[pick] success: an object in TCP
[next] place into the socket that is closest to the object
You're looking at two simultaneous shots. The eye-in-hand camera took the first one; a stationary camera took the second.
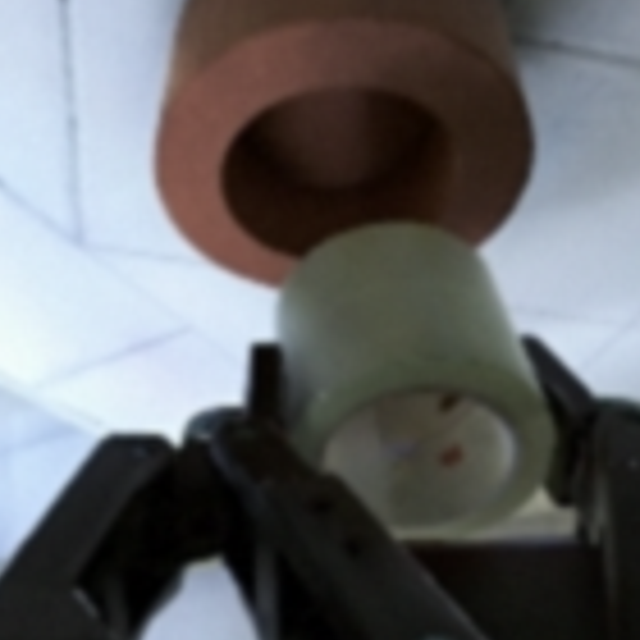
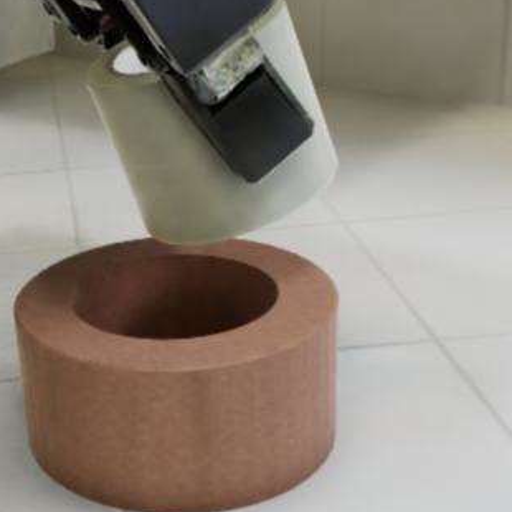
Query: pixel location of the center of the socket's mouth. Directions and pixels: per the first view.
(338, 186)
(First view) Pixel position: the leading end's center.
(384, 320)
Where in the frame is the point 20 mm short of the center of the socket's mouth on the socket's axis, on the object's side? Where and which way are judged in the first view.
(341, 249)
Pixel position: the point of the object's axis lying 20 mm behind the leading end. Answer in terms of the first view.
(396, 372)
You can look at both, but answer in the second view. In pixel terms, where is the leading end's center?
(239, 193)
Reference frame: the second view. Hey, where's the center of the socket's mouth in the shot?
(172, 293)
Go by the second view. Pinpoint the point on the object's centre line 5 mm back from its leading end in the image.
(233, 178)
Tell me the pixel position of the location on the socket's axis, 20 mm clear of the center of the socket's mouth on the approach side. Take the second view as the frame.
(169, 226)
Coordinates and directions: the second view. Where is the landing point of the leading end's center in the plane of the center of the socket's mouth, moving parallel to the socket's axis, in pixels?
(240, 262)
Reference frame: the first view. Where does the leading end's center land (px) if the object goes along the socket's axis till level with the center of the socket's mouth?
(379, 255)
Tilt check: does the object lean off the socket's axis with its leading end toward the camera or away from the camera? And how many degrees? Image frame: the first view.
17° away
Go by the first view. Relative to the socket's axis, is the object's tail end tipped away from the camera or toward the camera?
toward
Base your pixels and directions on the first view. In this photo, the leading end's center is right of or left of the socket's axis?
right
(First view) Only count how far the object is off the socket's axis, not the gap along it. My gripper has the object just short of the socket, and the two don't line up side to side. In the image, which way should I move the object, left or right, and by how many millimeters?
Left, 9.3 mm
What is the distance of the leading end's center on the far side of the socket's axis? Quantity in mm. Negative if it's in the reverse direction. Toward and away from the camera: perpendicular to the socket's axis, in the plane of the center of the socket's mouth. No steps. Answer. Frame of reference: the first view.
26.8
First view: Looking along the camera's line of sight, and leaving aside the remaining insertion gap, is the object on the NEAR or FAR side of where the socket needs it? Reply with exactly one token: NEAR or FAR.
FAR
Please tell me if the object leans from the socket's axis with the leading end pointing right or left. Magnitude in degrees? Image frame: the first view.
5° left
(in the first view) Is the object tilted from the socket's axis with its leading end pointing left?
yes
